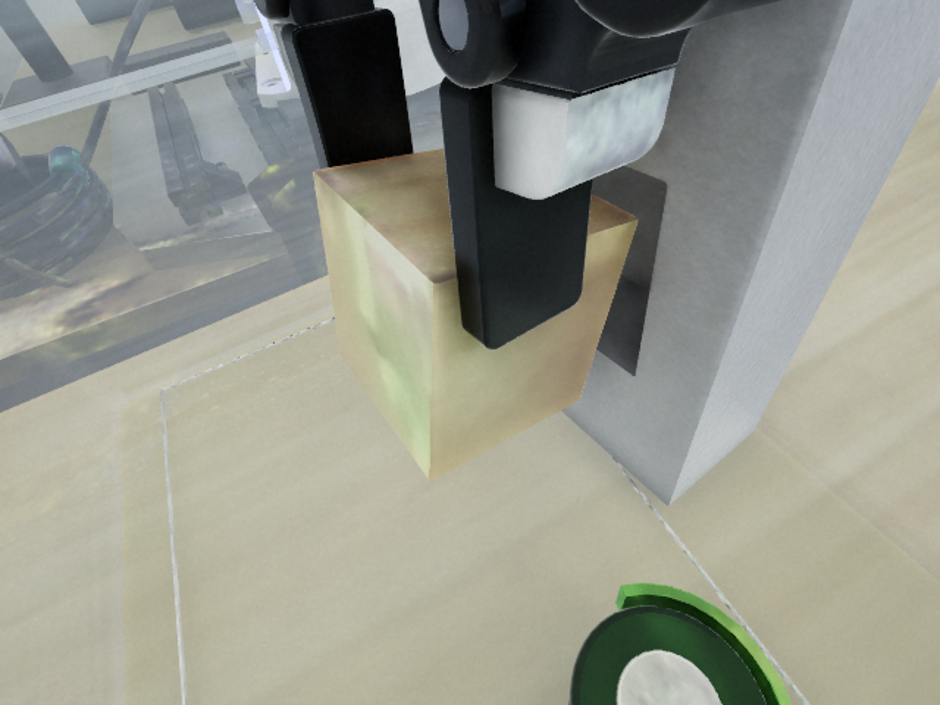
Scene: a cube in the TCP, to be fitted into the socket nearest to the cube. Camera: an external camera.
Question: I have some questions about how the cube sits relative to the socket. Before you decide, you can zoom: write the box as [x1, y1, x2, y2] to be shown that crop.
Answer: [360, 50, 820, 510]
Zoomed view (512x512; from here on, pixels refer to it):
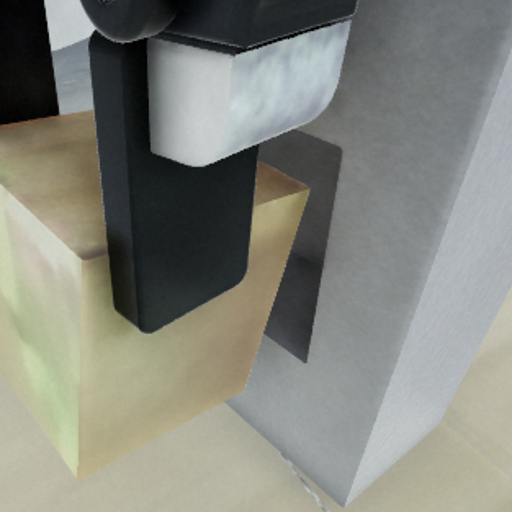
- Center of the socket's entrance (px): (231, 224)
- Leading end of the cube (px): (197, 249)
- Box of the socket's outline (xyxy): [151, 72, 343, 364]
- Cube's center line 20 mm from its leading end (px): (126, 274)
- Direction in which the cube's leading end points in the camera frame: [0.82, -0.34, 0.46]
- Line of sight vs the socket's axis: 56°
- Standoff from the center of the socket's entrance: 6.0 mm
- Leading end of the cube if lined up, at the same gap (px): (211, 236)
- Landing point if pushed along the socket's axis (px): (217, 237)
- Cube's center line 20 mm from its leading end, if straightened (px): (127, 290)

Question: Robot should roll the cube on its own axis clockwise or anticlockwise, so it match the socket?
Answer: anticlockwise

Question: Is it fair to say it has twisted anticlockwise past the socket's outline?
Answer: No

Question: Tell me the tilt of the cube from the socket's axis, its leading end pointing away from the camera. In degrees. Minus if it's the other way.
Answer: 10

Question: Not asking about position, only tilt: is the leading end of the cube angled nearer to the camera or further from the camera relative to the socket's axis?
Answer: Further

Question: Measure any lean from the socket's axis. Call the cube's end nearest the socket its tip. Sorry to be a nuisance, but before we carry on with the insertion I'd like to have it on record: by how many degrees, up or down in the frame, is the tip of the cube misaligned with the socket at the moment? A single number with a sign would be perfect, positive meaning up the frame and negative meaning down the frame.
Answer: -9°

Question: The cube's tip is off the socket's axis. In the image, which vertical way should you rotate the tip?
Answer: Up

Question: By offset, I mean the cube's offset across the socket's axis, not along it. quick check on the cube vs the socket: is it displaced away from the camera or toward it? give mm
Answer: away from the camera, 7.7 mm
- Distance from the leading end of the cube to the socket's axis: 7.8 mm
